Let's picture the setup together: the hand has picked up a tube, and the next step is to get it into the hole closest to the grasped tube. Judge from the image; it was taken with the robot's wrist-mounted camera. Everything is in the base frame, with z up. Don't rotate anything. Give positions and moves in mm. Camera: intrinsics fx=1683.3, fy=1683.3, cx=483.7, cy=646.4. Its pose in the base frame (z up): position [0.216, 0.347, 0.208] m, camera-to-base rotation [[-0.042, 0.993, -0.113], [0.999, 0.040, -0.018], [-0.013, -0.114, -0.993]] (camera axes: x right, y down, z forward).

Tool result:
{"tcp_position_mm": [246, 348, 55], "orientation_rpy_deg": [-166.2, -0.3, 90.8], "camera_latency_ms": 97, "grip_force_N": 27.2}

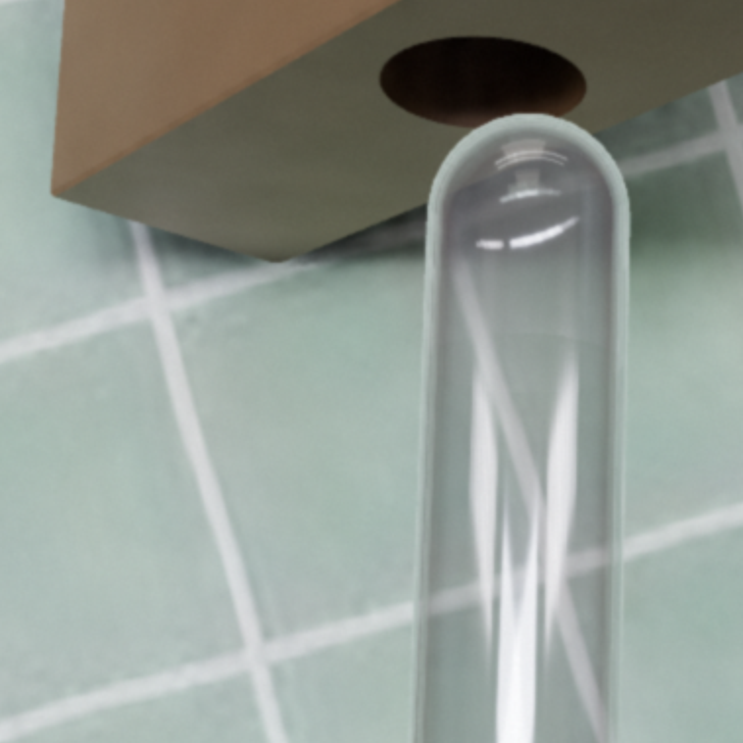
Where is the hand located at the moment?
[246, 348, 55]
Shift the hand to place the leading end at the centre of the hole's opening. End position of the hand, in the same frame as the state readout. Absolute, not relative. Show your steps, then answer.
Now at [246, 348, 55]
Move by [-4, -5, 0]
x: 246 - 4 = 242
y: 348 - 5 = 343
z: 55 + 0 = 55
Final answer: [242, 343, 55]
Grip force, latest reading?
27.2 N
